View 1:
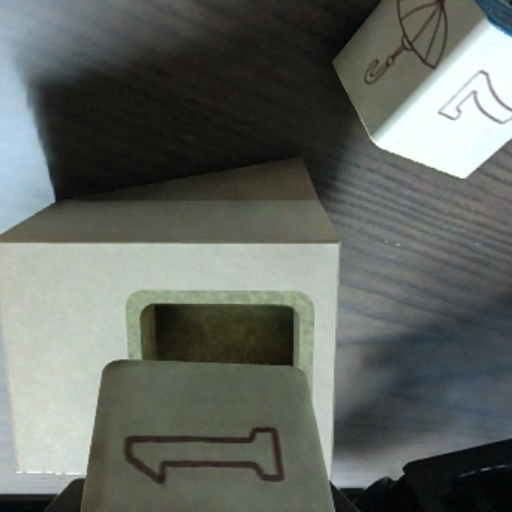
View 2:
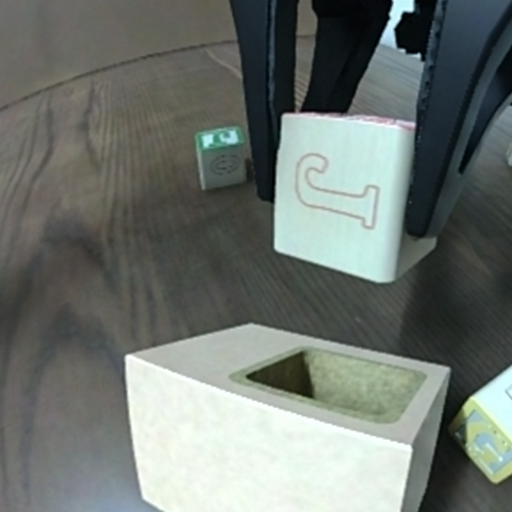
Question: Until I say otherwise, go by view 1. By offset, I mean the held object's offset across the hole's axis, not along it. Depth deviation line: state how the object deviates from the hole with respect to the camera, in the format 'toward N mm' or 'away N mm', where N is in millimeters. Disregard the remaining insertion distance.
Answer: toward 6 mm

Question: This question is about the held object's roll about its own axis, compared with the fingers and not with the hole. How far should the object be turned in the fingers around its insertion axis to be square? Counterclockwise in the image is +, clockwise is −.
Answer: 5°

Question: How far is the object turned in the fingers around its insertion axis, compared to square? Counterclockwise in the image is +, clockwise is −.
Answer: -5°

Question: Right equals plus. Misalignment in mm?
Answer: -2 mm

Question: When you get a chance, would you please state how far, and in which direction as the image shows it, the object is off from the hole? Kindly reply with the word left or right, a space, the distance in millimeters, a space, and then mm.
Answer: left 2 mm

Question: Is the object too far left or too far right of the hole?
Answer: left

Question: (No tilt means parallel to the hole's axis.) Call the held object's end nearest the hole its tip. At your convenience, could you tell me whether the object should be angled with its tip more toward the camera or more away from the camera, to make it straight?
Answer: Away

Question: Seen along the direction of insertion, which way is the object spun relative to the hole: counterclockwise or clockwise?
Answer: It's spun clockwise.

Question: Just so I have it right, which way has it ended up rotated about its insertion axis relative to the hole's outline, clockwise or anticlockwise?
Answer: Clockwise

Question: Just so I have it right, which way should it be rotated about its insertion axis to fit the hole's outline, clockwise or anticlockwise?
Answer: Anticlockwise

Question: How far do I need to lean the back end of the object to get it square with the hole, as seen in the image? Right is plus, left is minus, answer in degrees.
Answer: -8°

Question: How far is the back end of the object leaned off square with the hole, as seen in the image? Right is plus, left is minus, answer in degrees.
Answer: 8°

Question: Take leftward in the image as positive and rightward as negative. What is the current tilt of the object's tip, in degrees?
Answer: 8°
